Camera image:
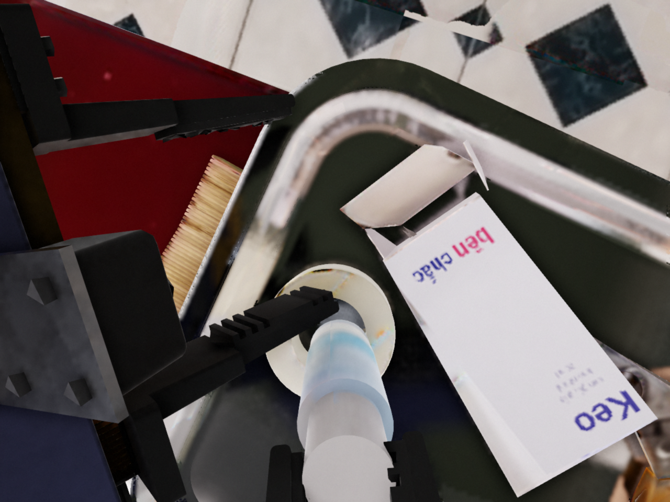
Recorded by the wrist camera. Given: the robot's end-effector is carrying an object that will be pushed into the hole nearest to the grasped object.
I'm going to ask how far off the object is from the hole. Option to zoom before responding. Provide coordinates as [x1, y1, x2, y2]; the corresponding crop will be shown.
[230, 270, 410, 450]
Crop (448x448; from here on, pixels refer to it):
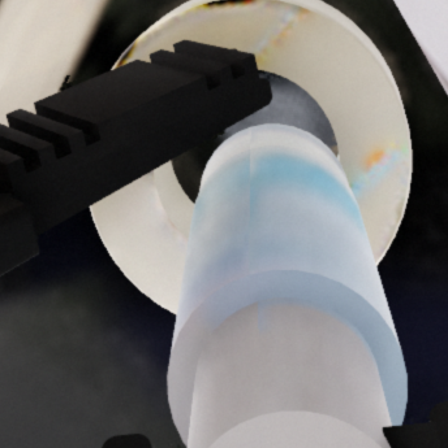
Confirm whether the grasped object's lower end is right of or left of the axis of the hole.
Right
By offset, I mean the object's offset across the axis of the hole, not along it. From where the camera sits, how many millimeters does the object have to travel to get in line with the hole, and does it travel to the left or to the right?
4 mm, to the left
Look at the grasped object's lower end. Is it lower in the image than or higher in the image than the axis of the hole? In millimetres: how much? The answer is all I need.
Lower, 4 mm
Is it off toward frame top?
No
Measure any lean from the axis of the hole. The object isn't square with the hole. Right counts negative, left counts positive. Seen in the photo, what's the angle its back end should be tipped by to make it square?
3.7°
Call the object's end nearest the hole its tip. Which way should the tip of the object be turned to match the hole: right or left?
Right
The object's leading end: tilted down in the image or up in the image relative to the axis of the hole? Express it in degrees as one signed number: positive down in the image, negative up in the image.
-0.6
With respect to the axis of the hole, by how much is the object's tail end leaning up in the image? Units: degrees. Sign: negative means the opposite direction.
-0.6
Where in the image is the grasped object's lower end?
(274, 197)
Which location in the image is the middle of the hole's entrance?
(245, 164)
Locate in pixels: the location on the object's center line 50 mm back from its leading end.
(283, 332)
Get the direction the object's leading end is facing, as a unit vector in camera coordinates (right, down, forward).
[-0.01, -0.07, 1.00]
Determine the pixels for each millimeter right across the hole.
7.0
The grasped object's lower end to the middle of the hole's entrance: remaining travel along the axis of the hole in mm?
Unclear from nearly end-on: probably 0 to 16 mm. A look from the side would settle it.
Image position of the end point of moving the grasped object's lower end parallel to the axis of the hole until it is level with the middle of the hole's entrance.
(275, 192)
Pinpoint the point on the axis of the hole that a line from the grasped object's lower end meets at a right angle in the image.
(244, 169)
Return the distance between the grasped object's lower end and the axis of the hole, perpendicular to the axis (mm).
6 mm
